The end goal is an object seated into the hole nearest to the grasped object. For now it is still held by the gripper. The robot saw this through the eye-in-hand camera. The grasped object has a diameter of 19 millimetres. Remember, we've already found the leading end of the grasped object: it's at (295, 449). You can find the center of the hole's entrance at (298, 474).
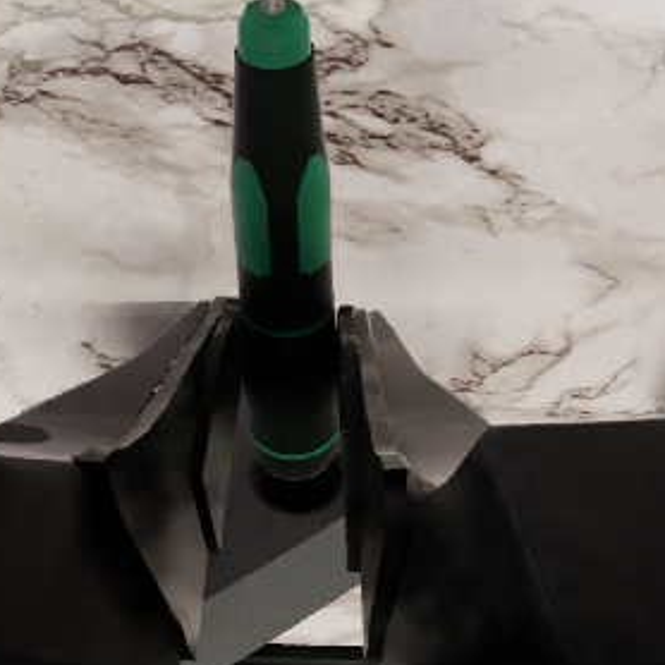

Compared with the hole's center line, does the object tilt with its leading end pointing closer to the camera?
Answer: no

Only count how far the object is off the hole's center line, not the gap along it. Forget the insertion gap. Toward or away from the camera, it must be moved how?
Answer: Away from the camera

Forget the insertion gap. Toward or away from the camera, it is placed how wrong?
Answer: Too much toward the camera

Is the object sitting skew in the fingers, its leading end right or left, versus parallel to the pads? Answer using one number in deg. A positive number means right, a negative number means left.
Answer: 0
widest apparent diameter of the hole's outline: 89 px
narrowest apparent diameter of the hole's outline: 72 px
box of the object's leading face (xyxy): [256, 417, 334, 483]
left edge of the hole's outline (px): (253, 477)
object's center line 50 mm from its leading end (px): (285, 293)
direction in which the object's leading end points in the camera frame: [-0.02, 0.77, 0.64]
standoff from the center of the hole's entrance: 12.1 mm
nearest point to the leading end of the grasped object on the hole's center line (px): (296, 443)
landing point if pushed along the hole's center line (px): (297, 480)
